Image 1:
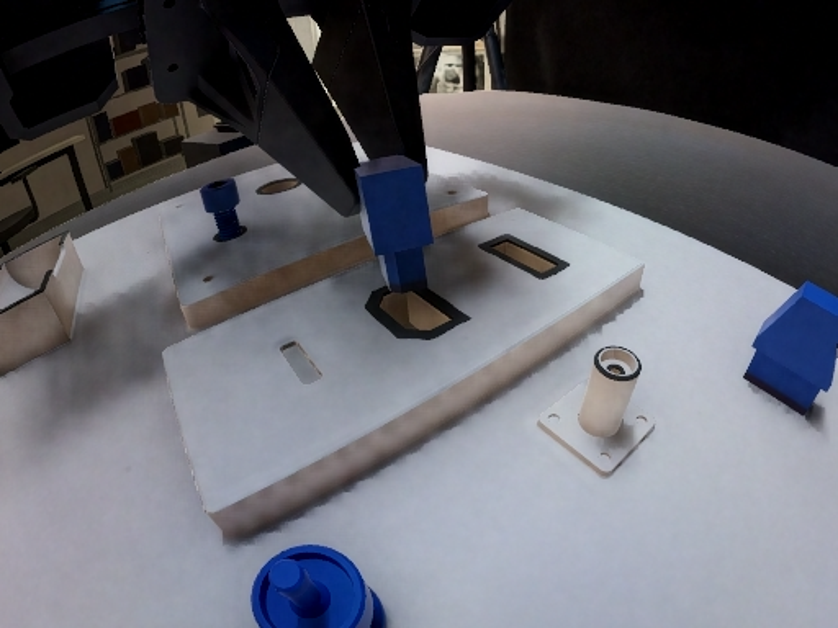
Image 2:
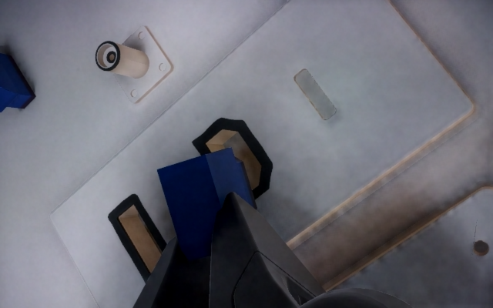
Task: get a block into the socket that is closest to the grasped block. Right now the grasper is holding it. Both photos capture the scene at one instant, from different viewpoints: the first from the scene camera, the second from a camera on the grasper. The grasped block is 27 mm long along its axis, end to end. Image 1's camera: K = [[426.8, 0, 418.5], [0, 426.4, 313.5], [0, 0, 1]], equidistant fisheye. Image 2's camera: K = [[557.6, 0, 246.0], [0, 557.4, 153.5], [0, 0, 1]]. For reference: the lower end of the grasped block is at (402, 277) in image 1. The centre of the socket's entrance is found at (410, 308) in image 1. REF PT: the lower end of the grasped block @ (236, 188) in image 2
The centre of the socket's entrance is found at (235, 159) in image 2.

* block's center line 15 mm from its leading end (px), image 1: (391, 215)
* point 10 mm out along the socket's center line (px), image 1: (406, 268)
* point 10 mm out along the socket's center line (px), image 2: (219, 159)
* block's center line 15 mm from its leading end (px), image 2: (214, 199)
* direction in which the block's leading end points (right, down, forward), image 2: [0.32, -0.10, 0.94]
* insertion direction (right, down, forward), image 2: [0.39, 0.01, 0.92]
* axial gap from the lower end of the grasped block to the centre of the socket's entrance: 3.5 mm
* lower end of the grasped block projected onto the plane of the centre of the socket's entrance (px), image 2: (241, 188)
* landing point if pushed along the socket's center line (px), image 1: (403, 290)
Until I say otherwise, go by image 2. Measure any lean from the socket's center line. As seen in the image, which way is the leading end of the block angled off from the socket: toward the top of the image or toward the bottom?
top
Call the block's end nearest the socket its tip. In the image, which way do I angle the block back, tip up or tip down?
Tip down
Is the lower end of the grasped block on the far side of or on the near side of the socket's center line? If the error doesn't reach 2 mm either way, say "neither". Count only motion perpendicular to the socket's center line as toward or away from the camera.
neither
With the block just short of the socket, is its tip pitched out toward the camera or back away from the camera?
Back away from the camera
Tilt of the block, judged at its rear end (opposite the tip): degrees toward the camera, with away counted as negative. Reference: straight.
4°
